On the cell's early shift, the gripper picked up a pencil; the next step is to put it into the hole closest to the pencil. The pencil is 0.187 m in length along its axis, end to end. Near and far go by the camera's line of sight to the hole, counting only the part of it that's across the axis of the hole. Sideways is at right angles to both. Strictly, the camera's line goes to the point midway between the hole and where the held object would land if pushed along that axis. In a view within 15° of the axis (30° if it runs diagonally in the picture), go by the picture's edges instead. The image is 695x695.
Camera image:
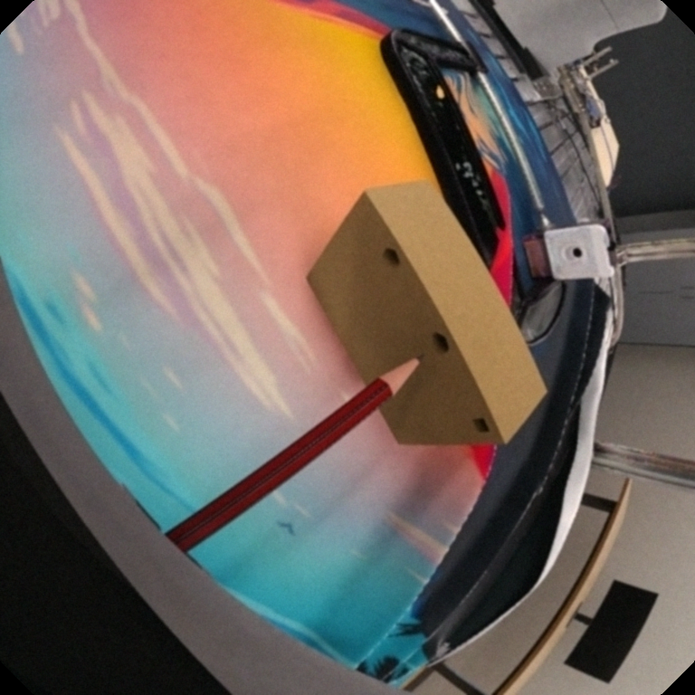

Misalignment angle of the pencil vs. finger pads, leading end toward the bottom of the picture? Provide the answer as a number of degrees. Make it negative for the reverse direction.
0
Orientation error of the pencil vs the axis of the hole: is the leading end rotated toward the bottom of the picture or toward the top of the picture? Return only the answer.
Up
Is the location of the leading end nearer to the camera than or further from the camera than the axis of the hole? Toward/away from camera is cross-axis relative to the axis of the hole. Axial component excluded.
Further
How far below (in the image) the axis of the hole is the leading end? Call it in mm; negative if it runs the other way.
0
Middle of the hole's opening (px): (439, 343)
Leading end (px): (424, 354)
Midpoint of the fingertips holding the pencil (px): (141, 543)
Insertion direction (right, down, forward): [0.78, -0.42, 0.46]
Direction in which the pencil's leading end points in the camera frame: [0.73, -0.50, 0.46]
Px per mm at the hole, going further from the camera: 2.1
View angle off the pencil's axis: 52°
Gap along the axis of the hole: 6 mm
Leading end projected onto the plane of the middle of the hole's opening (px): (435, 346)
